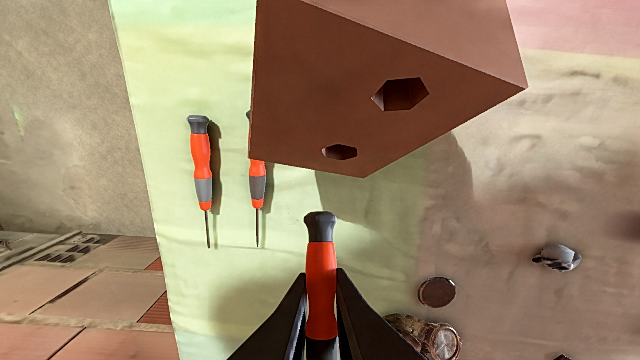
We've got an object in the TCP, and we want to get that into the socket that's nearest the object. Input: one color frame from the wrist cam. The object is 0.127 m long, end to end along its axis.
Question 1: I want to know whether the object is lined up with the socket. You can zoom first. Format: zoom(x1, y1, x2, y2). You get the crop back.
zoom(100, 70, 390, 360)
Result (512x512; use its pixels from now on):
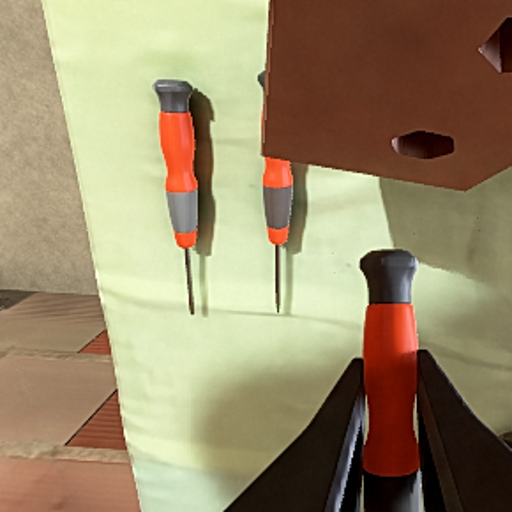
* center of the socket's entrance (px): [423, 146]
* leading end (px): [389, 251]
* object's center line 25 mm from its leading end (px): [390, 344]
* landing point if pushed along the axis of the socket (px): [394, 158]

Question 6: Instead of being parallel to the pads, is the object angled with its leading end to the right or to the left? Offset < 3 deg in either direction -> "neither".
neither

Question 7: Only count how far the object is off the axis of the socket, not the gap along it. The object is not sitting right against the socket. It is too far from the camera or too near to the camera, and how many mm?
Too far from the camera, by 9.9 mm.

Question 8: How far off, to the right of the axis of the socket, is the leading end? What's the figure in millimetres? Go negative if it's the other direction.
-8.3

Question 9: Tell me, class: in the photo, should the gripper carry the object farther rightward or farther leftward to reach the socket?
It should carry it farther rightward.

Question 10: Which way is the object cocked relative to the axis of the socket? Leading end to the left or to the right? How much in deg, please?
4.2 deg left

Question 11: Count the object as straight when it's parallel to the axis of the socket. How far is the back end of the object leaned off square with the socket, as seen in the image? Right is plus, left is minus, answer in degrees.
4.2°
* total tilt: 4.3 deg
